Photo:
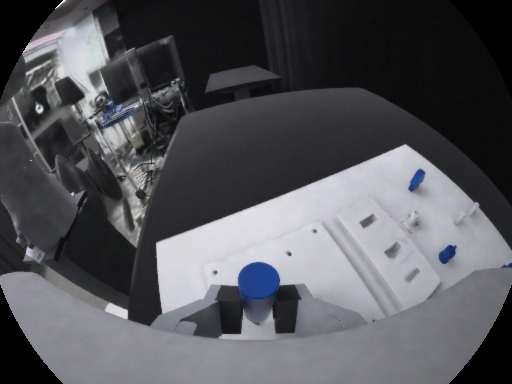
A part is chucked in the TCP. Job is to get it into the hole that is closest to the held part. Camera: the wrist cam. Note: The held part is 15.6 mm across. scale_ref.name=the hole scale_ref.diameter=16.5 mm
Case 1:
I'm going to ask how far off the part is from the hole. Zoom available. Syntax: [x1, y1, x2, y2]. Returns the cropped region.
[200, 240, 300, 340]
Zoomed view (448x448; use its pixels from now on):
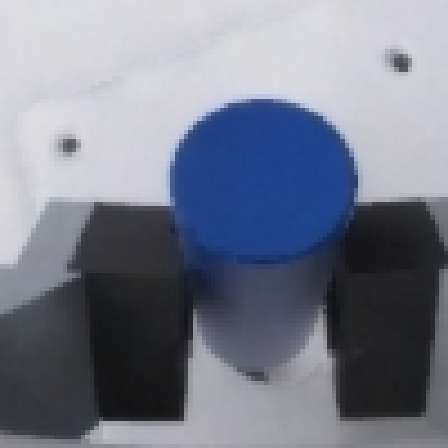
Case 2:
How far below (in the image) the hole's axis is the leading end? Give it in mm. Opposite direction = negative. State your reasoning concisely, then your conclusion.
Leading end at (255, 317), hole at (275, 334)
Gap along the axis ≈ 21.9 mm
Pushed straight in, it lands at (275, 336)
Its miss has a component of 2.8 px down in the image
Scale that way ≈ 5.98 px/mm
Offset = 2.8 / 5.98 = 0.5 mm
So: 0.5
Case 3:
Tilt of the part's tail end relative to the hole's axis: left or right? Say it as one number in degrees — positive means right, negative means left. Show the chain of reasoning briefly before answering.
Leading end at (255, 317)
30 mm back along its center line: (259, 248)
If it were straight, that would be at (213, 273)
The difference has a component of 45.1 px right
At about 9.87 px/mm, that's 45.1 / 9.87 = 4.6 mm
Its tail end leans asin(4.6 / 30) = 9° that way, so its leading end points left
So: 9
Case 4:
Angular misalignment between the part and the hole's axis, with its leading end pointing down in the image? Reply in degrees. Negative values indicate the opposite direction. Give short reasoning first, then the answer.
Leading end at (255, 317)
30 mm back along its center line: (259, 248)
If it were straight, that would be at (213, 273)
The difference has a component of 25.0 px up in the image
At about 9.23 px/mm, that's 25.0 / 9.23 = 2.7 mm
Its tail end leans asin(2.7 / 30) = 5° that way, so its leading end points down in the image
So: 5
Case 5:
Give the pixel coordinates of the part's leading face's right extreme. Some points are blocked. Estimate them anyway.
(315, 316)
